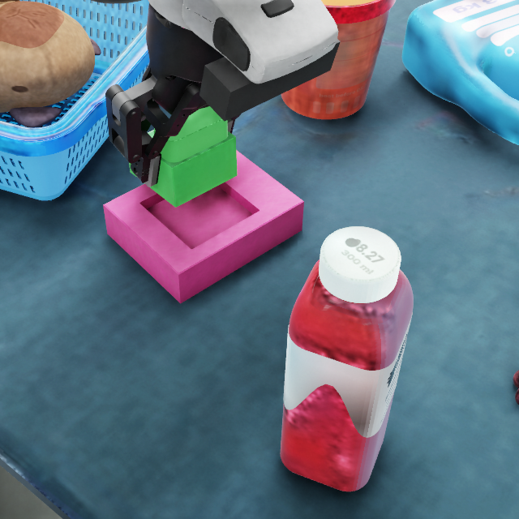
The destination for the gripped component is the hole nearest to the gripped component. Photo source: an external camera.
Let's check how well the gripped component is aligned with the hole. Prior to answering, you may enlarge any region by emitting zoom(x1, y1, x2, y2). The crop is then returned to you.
zoom(90, 90, 330, 330)
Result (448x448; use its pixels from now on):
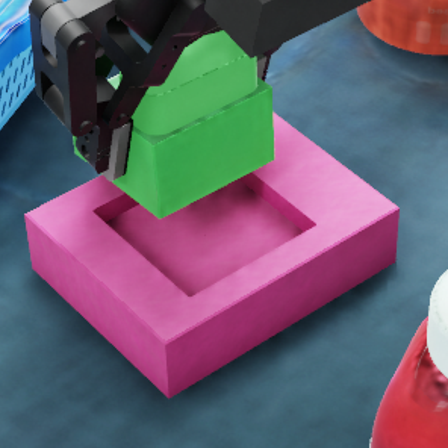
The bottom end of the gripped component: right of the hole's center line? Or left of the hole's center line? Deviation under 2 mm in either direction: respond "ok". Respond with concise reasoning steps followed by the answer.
Leading end at (174, 155), hole at (204, 217)
Gap along the axis ≈ 7.2 mm
Pushed straight in, it lands at (175, 168)
Its miss has a component of 26.5 px left
Scale that way ≈ 2.34 px/mm
Offset = 26.5 / 2.34 = 11.3 mm
So: left
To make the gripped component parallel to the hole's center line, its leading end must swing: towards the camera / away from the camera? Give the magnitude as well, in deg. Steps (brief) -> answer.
Leading end at (174, 155)
30 mm back along its center line: (169, 98)
If it were straight, that would be at (171, 100)
The difference has a component of 3.0 px away from the camera
At about 1.49 px/mm, that's 3.0 / 1.49 = 2.0 mm
Its back end leans asin(2.0 / 30) = 4° that way, so its leading end points towards the camera
So: away, 4°
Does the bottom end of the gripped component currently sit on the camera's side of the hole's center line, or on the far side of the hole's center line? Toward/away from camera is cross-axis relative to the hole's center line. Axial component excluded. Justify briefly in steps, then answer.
Leading end at (174, 155), hole at (204, 217)
Gap along the axis ≈ 7.2 mm
Pushed straight in, it lands at (175, 168)
Its miss has a component of 50.2 px away from the camera
Scale that way ≈ 1.55 px/mm
Offset = 50.2 / 1.55 = 32.4 mm
So: far side
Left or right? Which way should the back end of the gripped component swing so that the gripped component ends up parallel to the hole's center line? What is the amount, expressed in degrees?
right, 1°
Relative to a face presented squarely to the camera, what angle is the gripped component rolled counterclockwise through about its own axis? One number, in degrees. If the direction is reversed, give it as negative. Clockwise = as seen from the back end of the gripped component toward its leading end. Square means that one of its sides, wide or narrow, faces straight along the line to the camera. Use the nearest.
34
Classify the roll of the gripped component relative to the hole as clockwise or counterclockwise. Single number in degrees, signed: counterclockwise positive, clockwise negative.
0
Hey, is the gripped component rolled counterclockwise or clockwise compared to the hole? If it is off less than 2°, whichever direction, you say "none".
none
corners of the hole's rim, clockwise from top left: (91, 210), (217, 145), (317, 224), (189, 297)
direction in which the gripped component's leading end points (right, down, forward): [0.01, 0.74, 0.67]
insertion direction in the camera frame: [-0.02, 0.70, 0.72]
